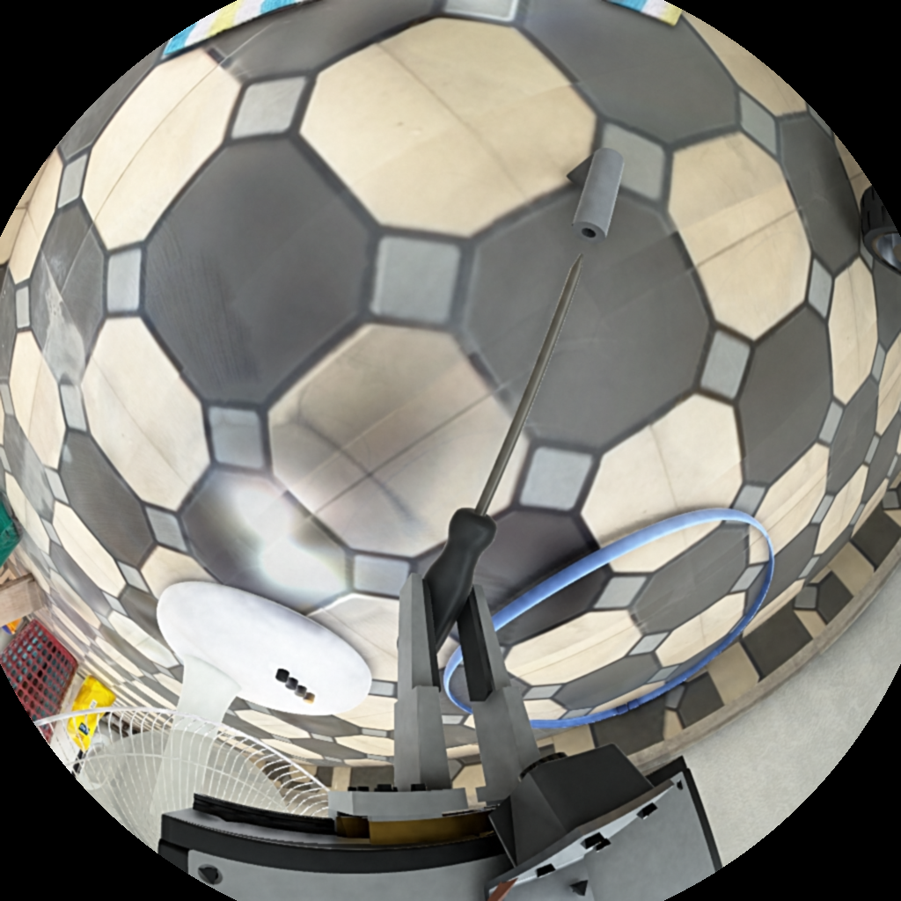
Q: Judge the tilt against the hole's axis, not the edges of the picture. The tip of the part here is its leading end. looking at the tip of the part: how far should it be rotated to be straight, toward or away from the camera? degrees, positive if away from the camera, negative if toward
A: +1.5°

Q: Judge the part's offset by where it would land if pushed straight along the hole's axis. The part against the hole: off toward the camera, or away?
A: away
